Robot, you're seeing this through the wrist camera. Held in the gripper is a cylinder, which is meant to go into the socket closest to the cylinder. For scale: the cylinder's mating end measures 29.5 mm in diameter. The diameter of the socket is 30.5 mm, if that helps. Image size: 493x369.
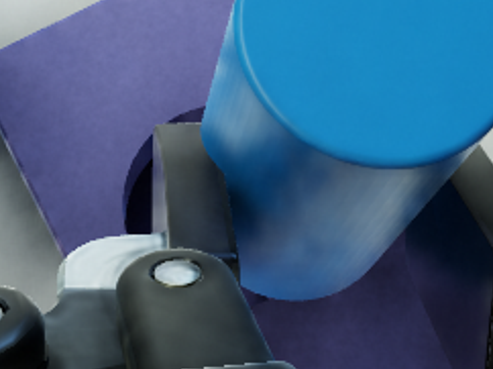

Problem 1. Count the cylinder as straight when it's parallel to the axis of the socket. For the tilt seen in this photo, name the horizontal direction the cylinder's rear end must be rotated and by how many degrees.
Left, 3°

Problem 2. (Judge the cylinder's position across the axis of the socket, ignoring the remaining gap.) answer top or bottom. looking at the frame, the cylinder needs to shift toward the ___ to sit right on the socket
top

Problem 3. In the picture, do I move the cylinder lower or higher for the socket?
Move it higher in the picture.

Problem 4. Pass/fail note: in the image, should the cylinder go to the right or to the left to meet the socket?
To the left

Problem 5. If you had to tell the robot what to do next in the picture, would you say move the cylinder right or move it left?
I'd say move it left.

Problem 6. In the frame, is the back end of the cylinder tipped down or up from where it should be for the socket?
up
